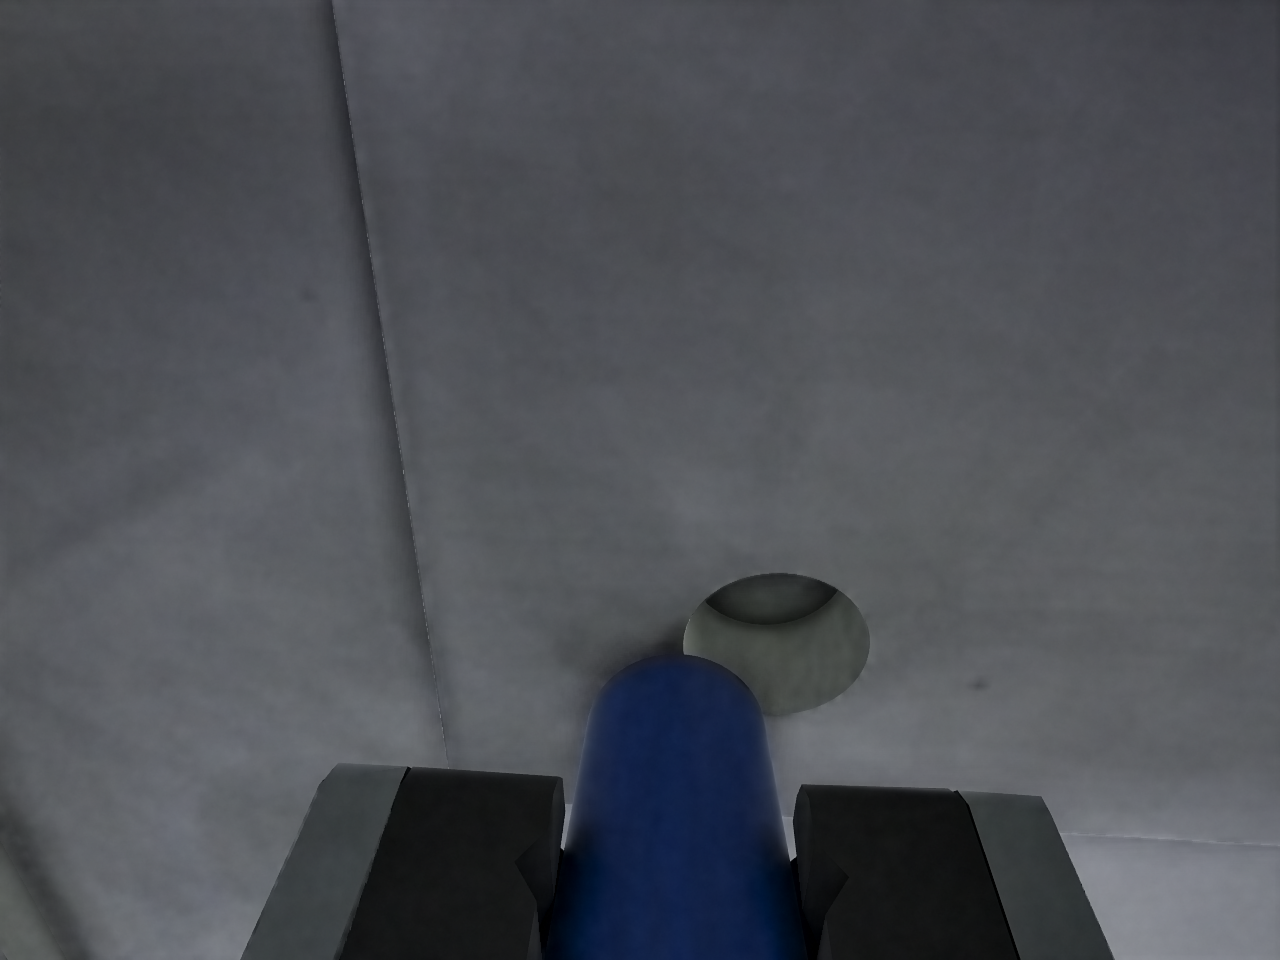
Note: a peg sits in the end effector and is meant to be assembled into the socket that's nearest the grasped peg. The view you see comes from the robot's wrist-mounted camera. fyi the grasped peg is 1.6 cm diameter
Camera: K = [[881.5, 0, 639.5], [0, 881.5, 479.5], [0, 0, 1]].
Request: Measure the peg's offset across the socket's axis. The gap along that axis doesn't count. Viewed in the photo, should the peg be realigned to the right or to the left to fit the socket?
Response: Right
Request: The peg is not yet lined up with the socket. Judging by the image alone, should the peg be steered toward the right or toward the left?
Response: Toward the right
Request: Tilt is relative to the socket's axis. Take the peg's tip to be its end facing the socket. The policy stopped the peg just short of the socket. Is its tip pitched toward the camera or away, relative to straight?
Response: Its tip is pitched away from the camera.
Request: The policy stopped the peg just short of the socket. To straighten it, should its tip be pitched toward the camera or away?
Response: Its tip should be pitched toward the camera.
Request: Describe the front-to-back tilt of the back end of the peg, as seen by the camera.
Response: Leaning toward the camera
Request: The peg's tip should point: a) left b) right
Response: b
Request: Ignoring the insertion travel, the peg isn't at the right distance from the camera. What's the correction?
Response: Bring it closer to the camera.
